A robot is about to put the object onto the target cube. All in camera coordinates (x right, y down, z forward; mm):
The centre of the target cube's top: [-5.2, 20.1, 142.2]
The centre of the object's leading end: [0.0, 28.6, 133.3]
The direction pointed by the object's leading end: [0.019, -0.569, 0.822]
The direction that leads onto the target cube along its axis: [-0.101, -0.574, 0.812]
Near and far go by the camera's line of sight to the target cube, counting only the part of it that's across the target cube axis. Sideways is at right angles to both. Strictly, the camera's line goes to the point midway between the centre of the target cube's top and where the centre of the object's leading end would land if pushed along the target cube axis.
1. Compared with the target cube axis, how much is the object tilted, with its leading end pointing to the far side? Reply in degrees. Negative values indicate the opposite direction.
1
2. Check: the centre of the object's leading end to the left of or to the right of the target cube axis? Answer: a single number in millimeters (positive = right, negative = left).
3.7
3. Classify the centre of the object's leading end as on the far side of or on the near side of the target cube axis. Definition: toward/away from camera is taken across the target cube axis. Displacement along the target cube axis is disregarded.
Far side
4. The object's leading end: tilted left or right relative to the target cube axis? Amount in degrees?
Right, 7 deg
